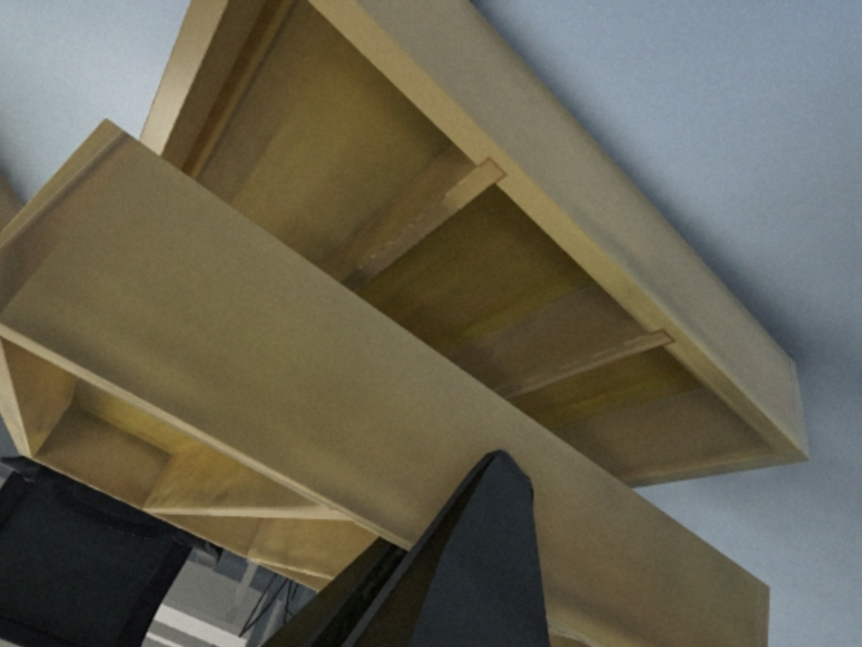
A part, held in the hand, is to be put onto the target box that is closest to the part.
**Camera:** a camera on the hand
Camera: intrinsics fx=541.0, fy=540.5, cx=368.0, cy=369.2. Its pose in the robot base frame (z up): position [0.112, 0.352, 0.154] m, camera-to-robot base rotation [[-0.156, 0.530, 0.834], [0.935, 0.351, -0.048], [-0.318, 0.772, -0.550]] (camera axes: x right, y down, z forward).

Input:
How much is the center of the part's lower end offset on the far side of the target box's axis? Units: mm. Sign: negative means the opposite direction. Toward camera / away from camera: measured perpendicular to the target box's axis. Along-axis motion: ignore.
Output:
21

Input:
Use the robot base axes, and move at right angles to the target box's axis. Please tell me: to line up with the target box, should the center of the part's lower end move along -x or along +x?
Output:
-x

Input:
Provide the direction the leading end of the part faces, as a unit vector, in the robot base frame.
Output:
[-0.14, 0.02, -0.99]

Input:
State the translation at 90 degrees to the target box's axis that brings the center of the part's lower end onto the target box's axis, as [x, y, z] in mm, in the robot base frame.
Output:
[-20.8, -0.1, 0.0]

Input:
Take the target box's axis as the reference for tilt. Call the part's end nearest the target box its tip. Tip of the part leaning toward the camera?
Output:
Yes

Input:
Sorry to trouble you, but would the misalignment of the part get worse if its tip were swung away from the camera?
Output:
No

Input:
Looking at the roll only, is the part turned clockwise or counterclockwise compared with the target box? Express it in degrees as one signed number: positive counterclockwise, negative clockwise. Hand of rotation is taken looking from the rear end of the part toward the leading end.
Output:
1

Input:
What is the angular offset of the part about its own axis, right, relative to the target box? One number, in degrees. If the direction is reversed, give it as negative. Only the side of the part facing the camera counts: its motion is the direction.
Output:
-1

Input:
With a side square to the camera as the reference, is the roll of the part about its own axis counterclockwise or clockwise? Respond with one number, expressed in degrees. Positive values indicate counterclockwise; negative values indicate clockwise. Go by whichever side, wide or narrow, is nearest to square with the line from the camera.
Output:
-20

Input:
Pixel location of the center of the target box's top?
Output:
(334, 392)

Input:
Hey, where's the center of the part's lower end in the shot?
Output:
(311, 459)

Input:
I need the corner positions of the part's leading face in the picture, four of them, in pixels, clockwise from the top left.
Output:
(105, 116), (770, 586), (362, 543), (63, 390)

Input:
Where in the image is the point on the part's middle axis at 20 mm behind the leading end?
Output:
(291, 502)

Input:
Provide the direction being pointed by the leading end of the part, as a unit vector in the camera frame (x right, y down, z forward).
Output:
[0.36, -0.83, 0.43]

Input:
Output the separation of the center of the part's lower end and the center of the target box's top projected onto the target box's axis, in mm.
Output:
23

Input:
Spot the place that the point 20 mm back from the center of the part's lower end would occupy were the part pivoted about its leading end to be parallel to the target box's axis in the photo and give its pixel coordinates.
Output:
(292, 501)

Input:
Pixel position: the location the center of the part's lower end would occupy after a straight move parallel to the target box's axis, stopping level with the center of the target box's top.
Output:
(330, 415)
